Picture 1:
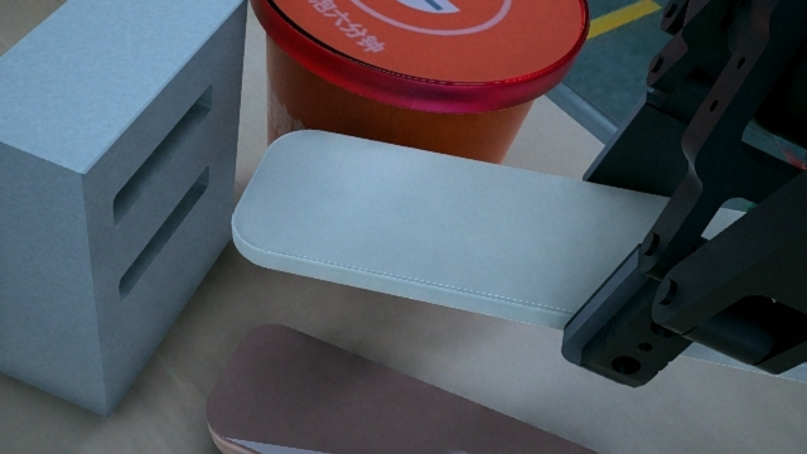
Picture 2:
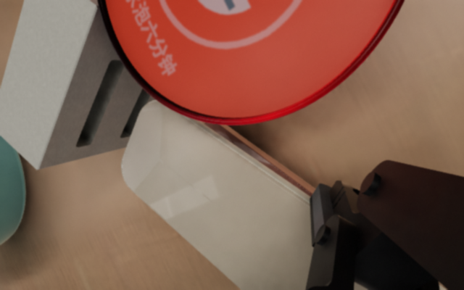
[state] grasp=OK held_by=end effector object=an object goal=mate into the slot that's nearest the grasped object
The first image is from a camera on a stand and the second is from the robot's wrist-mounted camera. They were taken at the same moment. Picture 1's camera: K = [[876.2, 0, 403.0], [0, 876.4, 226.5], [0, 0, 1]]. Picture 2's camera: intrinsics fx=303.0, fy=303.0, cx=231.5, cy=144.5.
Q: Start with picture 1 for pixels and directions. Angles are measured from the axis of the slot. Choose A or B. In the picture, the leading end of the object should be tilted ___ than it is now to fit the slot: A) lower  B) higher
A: B
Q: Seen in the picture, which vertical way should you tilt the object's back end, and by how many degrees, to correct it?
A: Down, 9.8°
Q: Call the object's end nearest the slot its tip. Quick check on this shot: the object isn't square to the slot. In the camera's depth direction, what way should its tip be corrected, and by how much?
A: Toward the camera, 2.2°
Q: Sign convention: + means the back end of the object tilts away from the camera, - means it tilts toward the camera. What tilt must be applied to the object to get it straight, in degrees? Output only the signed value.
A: +2.2
